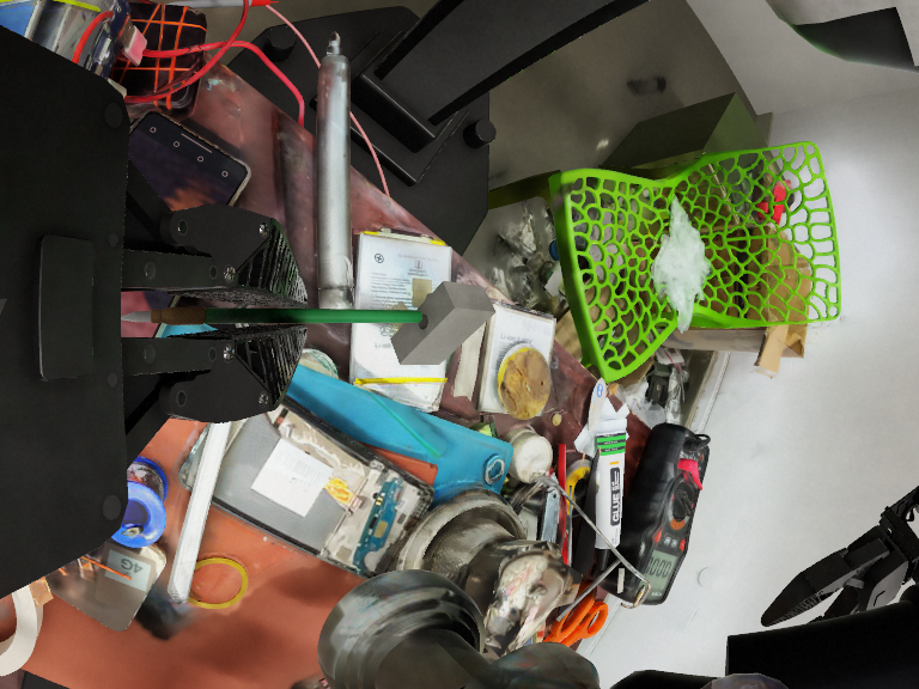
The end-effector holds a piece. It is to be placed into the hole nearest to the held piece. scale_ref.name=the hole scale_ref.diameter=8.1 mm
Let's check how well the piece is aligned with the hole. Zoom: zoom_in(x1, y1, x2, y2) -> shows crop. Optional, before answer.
zoom_in(340, 250, 460, 370)
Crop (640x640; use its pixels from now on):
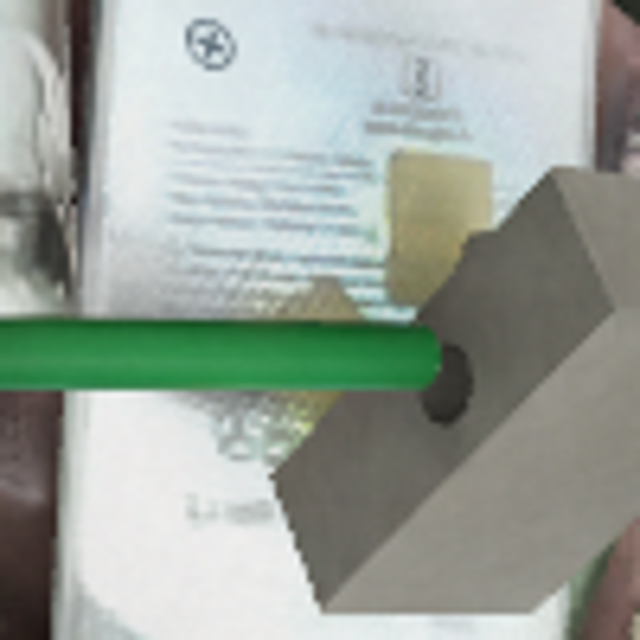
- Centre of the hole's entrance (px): x=445, y=384
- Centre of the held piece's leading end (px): x=422, y=356
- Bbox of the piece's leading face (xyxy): [401, 323, 444, 389]
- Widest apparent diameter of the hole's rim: 84 px
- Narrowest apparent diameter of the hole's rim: 53 px
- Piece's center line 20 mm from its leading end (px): x=252, y=355
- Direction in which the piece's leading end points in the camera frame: [0.71, -0.03, 0.70]
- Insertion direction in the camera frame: [0.71, 0.03, 0.70]
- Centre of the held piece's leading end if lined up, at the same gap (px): x=410, y=381
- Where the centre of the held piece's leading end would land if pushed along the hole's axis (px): x=457, y=359
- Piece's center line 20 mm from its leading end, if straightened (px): x=253, y=342
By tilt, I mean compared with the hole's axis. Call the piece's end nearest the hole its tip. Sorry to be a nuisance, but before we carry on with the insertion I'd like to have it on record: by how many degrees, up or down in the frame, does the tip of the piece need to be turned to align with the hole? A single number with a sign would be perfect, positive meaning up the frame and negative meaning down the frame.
-3°
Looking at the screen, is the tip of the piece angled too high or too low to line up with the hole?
Too high
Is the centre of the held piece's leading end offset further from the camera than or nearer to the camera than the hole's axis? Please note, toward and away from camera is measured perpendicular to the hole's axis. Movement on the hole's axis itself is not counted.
Nearer
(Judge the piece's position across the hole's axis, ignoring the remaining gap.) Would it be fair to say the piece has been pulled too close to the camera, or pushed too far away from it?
pulled
